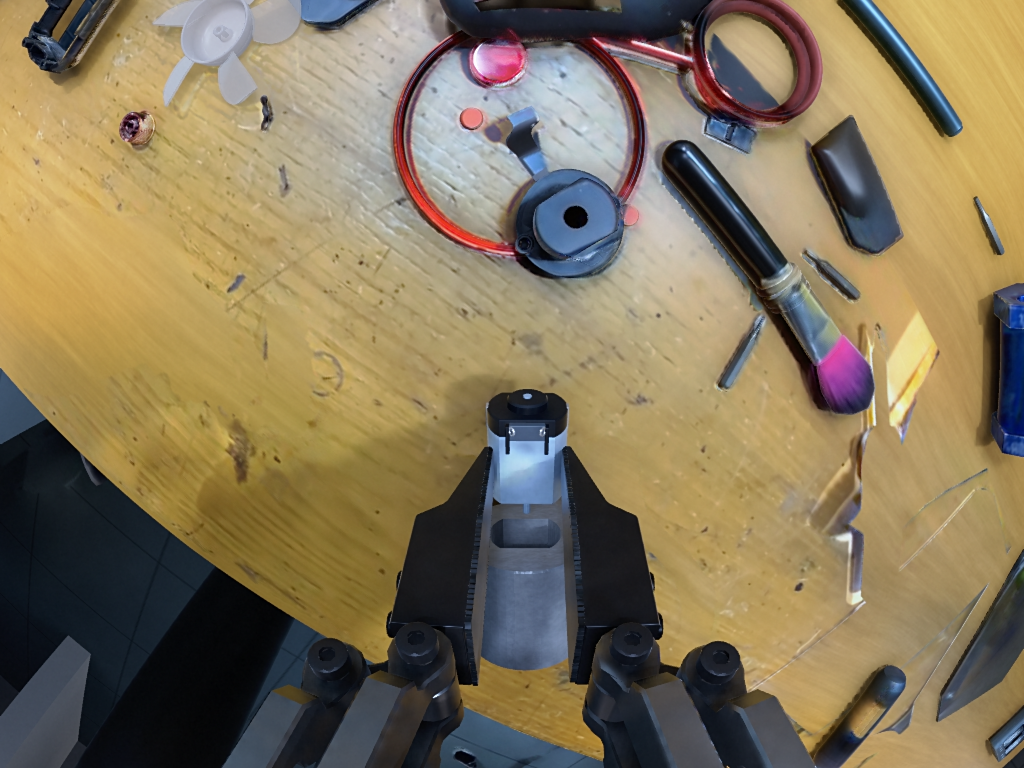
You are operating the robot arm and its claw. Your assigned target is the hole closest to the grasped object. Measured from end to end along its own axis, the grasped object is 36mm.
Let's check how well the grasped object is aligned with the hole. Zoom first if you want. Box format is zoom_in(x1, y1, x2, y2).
zoom_in(430, 390, 670, 630)
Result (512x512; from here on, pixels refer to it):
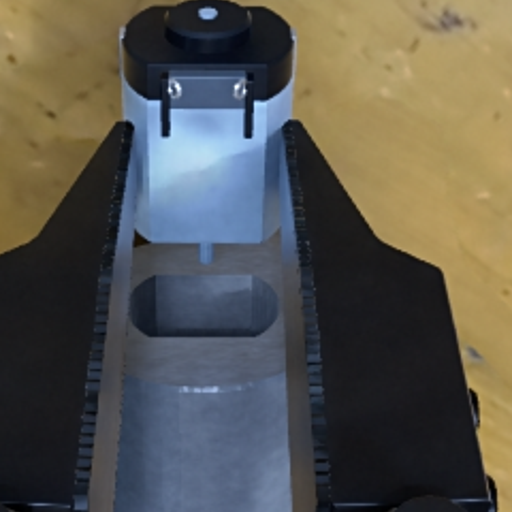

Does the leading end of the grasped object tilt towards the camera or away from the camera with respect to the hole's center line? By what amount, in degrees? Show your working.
If it were straight, the grasped object would be seen about 59° from end-on
It's seen about 51° from end-on
Its tail end leans 59 - 51 = 8° towards the camera, so its leading end points away from the camera
Answer: Away, 8°

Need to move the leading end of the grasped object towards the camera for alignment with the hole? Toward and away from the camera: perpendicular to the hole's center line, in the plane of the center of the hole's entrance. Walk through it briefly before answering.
Leading end at (205, 260), hole at (203, 304)
Gap along the axis ≈ 8.9 mm
Pushed straight in, it lands at (206, 317)
Its miss has a component of 12.4 px towards the camera
Scale that way ≈ 4.06 px/mm
Offset = 12.4 / 4.06 = 3.1 mm
Answer: No

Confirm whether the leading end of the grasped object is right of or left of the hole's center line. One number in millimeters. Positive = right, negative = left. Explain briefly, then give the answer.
Leading end at (205, 260), hole at (203, 304)
Gap along the axis ≈ 8.9 mm
Pushed straight in, it lands at (206, 317)
Its miss has a component of 2.9 px right
Scale that way ≈ 7.43 px/mm
Offset = 2.9 / 7.43 = 0.4 mm
Answer: +0.4

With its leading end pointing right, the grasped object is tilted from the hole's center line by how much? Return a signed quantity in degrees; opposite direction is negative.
-1

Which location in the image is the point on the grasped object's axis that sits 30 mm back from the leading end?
(207, 59)

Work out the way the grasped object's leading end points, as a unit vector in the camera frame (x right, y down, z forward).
[0.01, 0.90, 0.43]

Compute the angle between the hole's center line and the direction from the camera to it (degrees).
57°

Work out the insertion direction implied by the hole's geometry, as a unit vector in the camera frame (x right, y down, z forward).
[0.02, 0.96, 0.29]

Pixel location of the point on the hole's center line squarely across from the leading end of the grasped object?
(202, 249)
